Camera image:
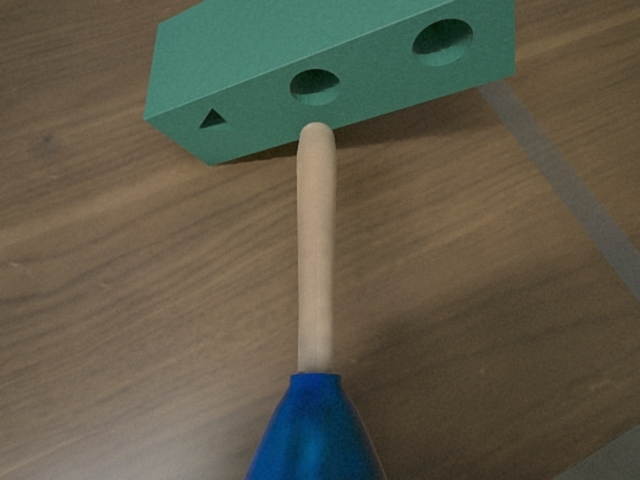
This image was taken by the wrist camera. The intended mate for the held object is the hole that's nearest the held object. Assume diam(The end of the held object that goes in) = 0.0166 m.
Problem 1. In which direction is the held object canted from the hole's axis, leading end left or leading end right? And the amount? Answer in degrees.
Right, 1.4°
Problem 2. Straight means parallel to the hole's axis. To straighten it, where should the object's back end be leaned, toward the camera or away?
It should be leaned away from the camera.
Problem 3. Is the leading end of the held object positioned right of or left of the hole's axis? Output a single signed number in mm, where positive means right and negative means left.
0
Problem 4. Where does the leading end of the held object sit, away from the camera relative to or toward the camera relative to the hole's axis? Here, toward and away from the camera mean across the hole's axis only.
Away
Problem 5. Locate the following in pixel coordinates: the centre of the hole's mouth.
[315, 88]
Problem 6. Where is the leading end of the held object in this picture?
[317, 129]
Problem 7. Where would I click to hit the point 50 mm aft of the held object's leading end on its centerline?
[316, 236]
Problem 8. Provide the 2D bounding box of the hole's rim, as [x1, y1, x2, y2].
[289, 68, 341, 105]
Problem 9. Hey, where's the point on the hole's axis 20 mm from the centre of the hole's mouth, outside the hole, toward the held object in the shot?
[316, 126]
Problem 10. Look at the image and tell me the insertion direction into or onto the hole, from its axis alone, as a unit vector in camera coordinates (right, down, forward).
[-0.02, -0.94, 0.35]
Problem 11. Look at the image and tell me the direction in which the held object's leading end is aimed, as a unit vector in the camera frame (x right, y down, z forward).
[0.00, -0.91, 0.40]
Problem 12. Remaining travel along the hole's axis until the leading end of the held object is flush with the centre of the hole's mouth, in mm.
19 mm
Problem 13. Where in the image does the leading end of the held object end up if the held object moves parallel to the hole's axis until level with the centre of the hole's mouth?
[316, 94]
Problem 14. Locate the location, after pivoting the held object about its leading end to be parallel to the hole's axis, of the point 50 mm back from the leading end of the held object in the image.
[319, 238]
